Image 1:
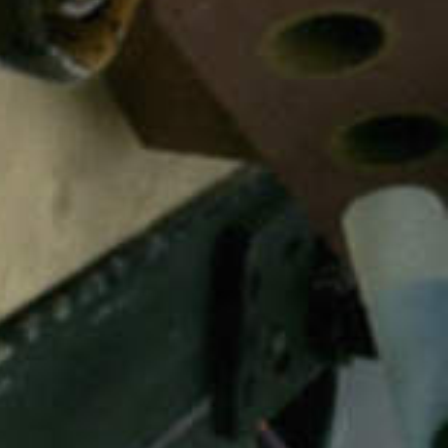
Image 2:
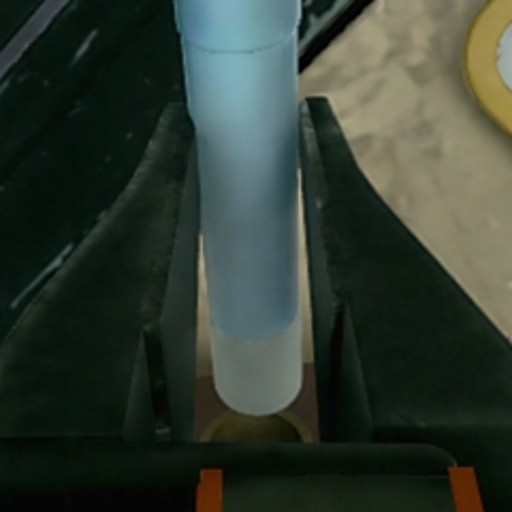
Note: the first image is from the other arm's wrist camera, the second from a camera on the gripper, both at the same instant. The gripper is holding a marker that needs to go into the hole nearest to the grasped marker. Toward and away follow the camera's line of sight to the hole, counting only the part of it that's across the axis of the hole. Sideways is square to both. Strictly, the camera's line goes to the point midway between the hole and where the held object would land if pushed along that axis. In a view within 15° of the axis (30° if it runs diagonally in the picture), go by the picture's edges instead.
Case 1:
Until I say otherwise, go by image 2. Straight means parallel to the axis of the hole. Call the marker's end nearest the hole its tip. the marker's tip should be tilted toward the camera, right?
yes
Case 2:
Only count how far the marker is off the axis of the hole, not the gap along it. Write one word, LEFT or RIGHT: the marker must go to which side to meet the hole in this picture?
LEFT
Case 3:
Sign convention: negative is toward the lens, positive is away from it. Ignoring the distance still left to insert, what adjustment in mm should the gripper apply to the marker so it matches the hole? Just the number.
-2.2
